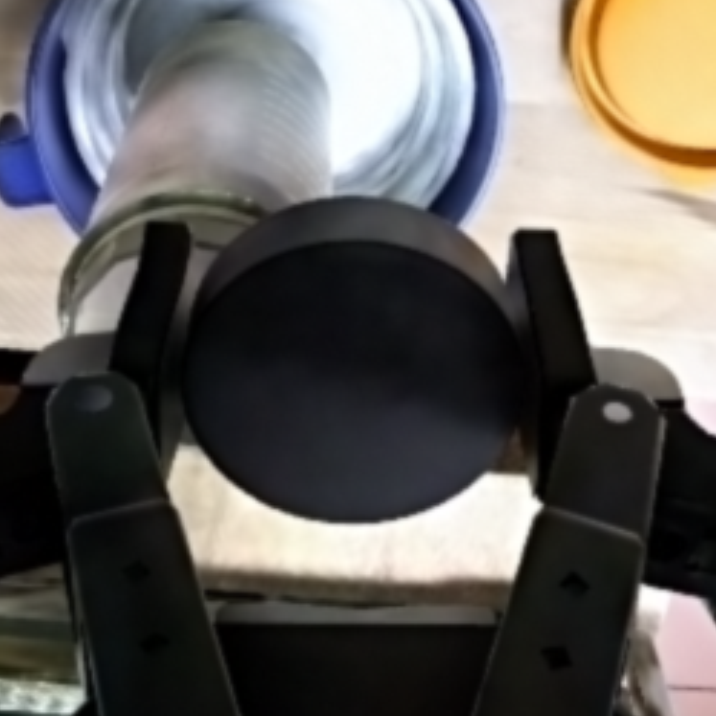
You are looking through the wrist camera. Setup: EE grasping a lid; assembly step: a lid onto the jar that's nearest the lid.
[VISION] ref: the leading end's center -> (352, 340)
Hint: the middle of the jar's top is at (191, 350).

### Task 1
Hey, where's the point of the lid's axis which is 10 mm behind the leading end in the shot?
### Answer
(352, 380)

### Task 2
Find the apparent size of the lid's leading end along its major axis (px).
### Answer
328

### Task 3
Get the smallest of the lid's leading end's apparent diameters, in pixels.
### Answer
275

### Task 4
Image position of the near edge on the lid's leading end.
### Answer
(368, 195)

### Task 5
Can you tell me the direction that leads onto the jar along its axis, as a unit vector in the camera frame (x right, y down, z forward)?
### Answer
[0.00, -0.37, 0.93]

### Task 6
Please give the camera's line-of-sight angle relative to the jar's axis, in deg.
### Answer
36

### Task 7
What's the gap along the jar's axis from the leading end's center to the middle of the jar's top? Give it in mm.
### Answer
16.7 mm

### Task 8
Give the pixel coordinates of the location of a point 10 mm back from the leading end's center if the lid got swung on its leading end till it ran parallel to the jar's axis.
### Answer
(353, 380)

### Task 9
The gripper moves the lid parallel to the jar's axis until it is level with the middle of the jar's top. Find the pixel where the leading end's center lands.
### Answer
(350, 280)

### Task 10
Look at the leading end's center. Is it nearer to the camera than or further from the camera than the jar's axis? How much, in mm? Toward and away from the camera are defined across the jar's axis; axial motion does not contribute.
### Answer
16.1 mm nearer

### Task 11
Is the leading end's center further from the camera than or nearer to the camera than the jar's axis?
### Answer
nearer

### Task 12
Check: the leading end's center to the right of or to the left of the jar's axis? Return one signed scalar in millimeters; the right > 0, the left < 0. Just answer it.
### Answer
25.6

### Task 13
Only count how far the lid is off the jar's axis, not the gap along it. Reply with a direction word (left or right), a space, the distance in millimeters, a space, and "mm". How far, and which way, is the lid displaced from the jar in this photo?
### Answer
right 25.6 mm
